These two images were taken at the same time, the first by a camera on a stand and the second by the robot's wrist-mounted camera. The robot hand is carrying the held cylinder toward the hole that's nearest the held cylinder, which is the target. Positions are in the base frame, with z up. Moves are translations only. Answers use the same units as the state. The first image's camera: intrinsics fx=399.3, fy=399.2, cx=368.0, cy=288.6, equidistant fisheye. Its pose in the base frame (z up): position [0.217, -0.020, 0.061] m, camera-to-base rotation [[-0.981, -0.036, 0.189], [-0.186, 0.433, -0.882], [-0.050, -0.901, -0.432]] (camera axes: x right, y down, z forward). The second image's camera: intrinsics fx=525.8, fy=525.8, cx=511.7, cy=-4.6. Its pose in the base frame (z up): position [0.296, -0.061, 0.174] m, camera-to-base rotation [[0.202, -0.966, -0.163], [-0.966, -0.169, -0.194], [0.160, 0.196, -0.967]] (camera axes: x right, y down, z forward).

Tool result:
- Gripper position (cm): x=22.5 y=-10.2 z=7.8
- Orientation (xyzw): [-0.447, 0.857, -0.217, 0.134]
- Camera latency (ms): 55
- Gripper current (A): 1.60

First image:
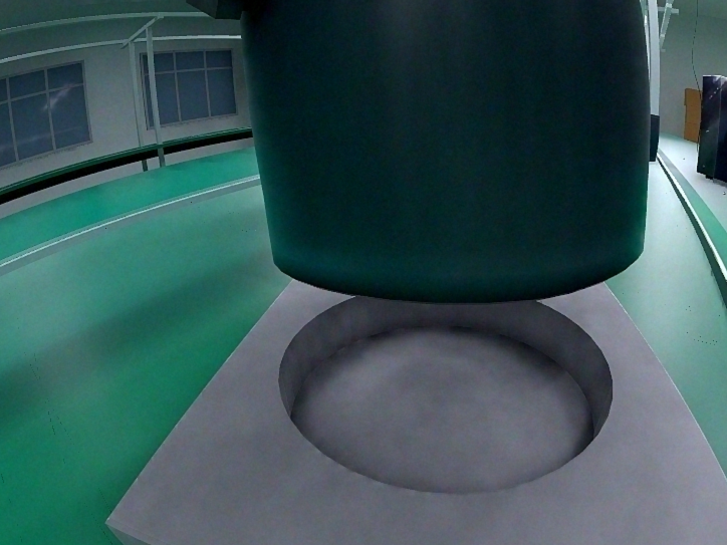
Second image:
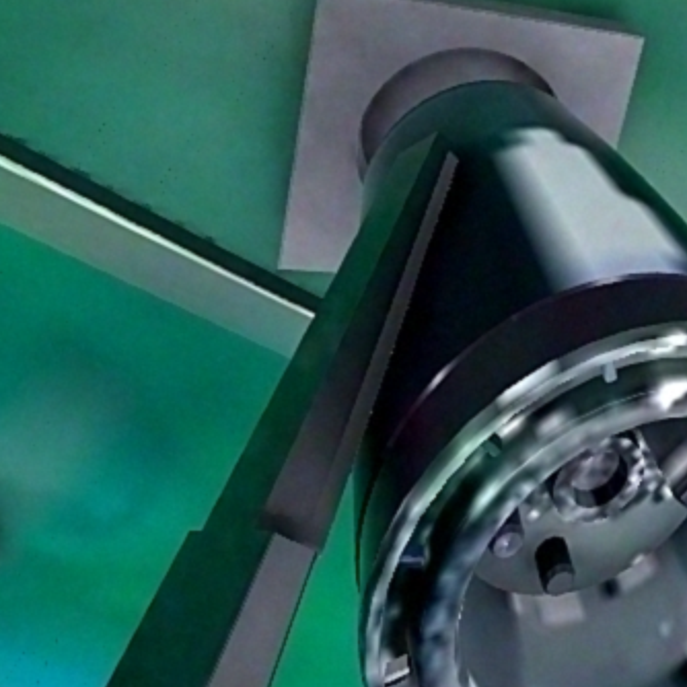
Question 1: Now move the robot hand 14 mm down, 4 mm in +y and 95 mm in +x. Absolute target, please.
x=32.0 y=-9.8 z=6.4

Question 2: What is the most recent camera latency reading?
55 ms

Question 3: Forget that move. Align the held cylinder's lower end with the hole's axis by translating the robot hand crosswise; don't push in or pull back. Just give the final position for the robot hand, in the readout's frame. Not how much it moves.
x=22.6 y=-9.8 z=7.8
